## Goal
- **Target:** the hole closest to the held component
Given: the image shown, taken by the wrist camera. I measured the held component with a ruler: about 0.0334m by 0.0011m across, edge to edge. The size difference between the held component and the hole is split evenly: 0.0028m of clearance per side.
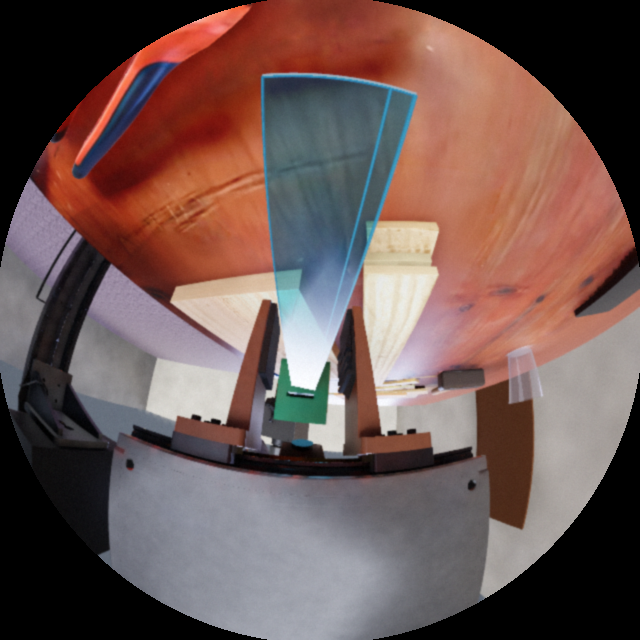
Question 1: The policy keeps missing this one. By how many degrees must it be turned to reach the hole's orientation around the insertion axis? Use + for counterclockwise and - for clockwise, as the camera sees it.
5.9°
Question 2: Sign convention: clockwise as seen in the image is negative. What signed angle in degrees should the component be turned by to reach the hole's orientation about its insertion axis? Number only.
5.9
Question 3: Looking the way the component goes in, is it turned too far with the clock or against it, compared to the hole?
With it
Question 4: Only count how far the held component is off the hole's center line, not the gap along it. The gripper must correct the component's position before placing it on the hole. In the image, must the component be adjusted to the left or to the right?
To the left
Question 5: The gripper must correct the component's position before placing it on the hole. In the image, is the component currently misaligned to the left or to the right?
To the right
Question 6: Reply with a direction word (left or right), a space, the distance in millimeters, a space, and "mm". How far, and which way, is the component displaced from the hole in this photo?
right 5 mm
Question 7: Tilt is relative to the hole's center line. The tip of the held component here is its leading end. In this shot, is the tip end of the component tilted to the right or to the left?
It's tilted to the left.
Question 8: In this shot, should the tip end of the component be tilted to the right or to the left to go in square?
It should be tilted to the right.
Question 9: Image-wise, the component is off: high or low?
High
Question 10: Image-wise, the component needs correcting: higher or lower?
Lower
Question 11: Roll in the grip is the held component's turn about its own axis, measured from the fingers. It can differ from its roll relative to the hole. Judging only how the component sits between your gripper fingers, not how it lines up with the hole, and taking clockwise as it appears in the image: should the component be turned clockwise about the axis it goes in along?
No
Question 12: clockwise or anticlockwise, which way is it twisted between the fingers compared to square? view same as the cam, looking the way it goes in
clockwise
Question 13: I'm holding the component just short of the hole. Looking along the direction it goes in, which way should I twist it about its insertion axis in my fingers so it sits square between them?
Counterclockwise
